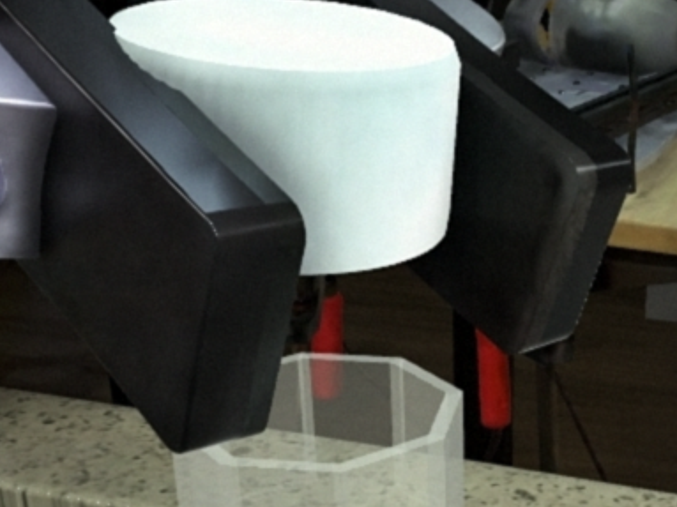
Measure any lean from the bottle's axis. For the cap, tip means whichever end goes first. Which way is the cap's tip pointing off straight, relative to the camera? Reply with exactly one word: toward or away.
away
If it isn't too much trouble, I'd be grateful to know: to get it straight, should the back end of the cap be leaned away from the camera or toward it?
Away
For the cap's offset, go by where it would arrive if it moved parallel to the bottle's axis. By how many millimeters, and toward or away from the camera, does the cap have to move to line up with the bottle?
15.3 mm toward the camera.
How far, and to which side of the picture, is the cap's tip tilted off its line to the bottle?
5° to the left
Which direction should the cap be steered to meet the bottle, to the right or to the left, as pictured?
It should be steered to the right.
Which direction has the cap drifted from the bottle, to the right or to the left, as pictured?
It has drifted to the left.
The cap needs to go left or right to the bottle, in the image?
Right
